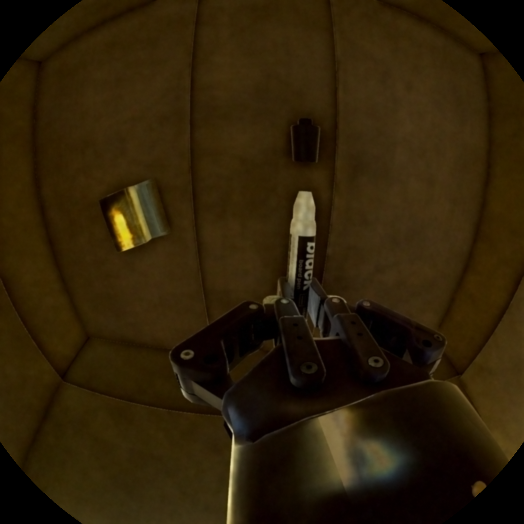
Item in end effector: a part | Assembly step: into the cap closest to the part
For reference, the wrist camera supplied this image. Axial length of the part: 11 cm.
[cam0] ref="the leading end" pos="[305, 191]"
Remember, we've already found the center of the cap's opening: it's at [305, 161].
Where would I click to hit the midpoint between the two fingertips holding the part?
[295, 288]
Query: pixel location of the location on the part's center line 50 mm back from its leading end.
[300, 264]
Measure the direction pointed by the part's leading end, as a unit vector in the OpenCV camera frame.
[0.03, -0.96, -0.29]
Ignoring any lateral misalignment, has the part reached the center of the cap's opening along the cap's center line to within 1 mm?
No
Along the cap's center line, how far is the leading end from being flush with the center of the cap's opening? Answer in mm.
20.2 mm
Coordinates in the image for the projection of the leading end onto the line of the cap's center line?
[304, 192]
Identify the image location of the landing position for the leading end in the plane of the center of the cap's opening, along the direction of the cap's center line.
[306, 161]
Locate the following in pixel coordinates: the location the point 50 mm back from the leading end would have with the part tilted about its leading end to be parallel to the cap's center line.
[301, 260]
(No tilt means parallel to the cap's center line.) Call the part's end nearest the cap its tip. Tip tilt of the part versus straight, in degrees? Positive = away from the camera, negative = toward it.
+10°
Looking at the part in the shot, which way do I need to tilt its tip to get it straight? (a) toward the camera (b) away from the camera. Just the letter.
a
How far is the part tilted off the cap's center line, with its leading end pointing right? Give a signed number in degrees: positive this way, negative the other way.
0
